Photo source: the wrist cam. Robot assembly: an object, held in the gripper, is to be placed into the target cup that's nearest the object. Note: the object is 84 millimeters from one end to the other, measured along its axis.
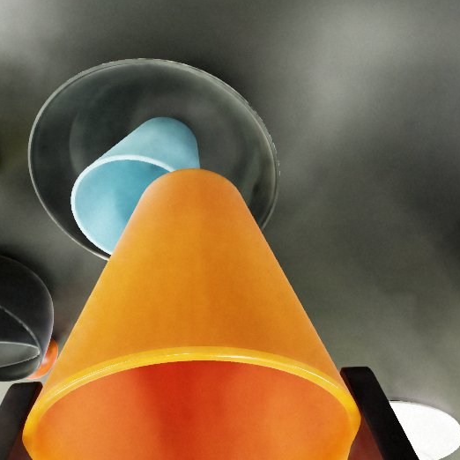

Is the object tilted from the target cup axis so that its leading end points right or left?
Left
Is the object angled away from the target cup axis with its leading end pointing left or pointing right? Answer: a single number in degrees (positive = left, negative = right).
6
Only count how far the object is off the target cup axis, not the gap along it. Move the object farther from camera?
Yes
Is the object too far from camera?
No
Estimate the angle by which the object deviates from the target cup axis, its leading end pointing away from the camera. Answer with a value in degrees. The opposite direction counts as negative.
3
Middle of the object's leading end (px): (191, 211)
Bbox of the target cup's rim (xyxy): [74, 160, 200, 261]
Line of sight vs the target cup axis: 45 deg
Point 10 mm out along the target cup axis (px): (131, 228)
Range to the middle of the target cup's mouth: 16.5 cm
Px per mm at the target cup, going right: 1.8
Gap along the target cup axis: 5.9 mm
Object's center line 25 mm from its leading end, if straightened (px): (185, 251)
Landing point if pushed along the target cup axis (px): (192, 204)
